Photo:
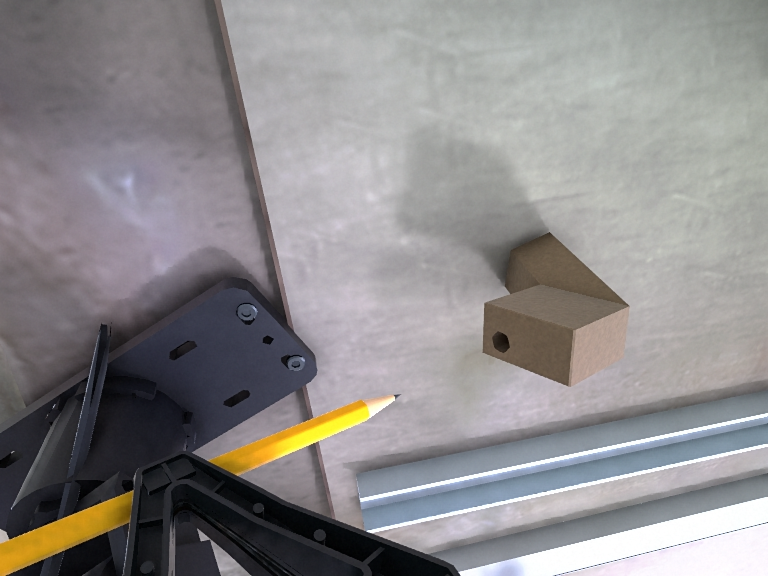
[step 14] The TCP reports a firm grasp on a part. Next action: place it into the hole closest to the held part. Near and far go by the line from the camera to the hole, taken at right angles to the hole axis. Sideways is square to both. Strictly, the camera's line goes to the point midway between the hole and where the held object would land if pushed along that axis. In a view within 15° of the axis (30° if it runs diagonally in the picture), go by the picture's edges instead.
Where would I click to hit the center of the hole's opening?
(500, 342)

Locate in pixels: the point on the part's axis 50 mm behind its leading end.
(268, 449)

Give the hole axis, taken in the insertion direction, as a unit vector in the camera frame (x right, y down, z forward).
[0.78, -0.20, 0.60]

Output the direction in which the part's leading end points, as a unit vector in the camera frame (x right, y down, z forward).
[0.80, -0.21, 0.57]

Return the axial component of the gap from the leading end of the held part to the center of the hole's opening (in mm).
51.4 mm

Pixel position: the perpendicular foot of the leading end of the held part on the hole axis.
(404, 381)

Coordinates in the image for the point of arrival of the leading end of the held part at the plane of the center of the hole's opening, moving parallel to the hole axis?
(497, 353)

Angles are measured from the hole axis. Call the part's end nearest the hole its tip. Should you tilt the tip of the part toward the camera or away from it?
away

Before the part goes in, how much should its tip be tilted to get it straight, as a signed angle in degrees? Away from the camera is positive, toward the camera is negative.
+2°

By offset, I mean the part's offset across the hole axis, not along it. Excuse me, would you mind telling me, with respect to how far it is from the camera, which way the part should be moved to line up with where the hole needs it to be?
Nearer the camera

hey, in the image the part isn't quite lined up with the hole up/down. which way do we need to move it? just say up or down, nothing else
up

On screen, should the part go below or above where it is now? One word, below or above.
above

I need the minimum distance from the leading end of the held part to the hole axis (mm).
5.8 mm
